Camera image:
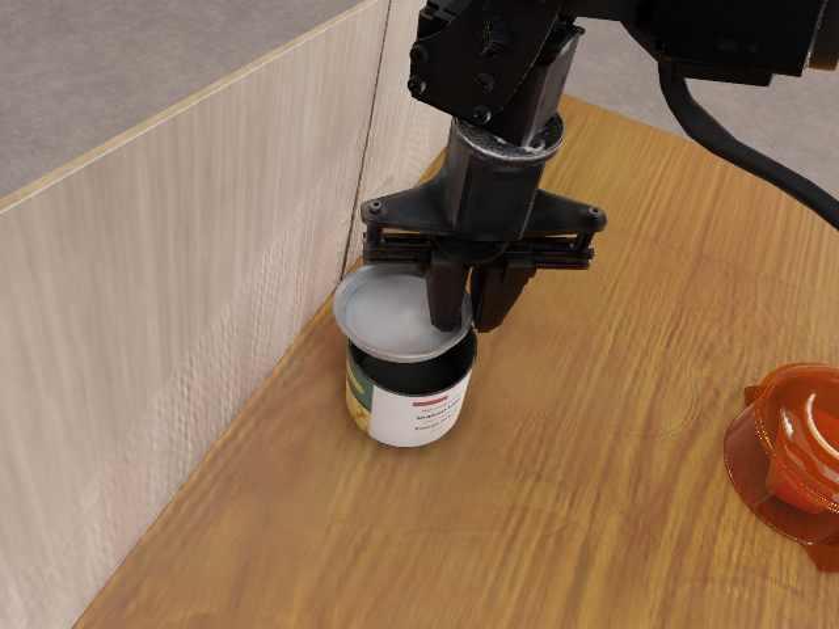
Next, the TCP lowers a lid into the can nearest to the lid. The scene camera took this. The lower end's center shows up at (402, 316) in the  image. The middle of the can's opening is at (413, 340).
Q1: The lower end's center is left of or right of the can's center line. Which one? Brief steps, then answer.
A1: Lower end at (402, 316), can at (413, 340)
Gap along the axis ≈ 13.7 mm
Pushed straight in, it lands at (400, 333)
Its miss has a component of 13.7 px left
Scale that way ≈ 2.01 px/mm
Offset = 13.7 / 2.01 = 6.8 mm
So: left
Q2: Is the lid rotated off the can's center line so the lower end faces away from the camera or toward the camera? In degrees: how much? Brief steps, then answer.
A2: Lower end at (402, 316)
10 mm back along its center line: (403, 301)
If it were straight, that would be at (404, 304)
The difference has a component of 2.4 px away from the camera
At about 1.67 px/mm, that's 2.4 / 1.67 = 1.4 mm
Its top leans asin(1.4 / 10) = 8° that way, so its lower end points toward the camera
So: 8° toward
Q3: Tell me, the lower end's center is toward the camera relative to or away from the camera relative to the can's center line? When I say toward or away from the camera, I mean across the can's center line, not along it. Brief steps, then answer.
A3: Lower end at (402, 316), can at (413, 340)
Gap along the axis ≈ 13.7 mm
Pushed straight in, it lands at (400, 333)
Its miss has a component of 4.9 px away from the camera
Scale that way ≈ 1.64 px/mm
Offset = 4.9 / 1.64 = 3.0 mm
So: away
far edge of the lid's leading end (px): (409, 276)
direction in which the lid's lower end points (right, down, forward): [-0.08, 0.71, 0.70]
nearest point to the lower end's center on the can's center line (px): (415, 323)
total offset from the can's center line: 7.4 mm
